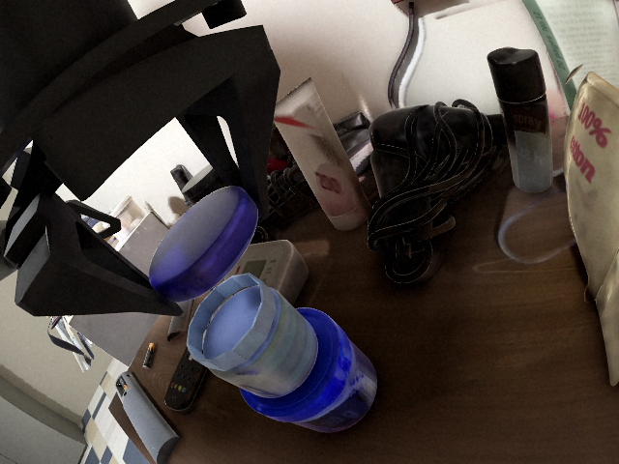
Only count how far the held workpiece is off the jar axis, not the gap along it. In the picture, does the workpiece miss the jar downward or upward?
It misses upward in the picture.

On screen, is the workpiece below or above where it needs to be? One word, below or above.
above

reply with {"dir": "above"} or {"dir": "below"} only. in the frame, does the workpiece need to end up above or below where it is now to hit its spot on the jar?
{"dir": "below"}

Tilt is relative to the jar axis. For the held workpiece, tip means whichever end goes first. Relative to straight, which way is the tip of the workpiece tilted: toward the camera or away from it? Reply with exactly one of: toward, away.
away

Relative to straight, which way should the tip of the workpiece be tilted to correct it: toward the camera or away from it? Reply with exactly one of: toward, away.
toward

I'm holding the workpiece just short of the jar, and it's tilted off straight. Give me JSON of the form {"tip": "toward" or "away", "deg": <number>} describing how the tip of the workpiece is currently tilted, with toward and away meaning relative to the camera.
{"tip": "away", "deg": 3.7}
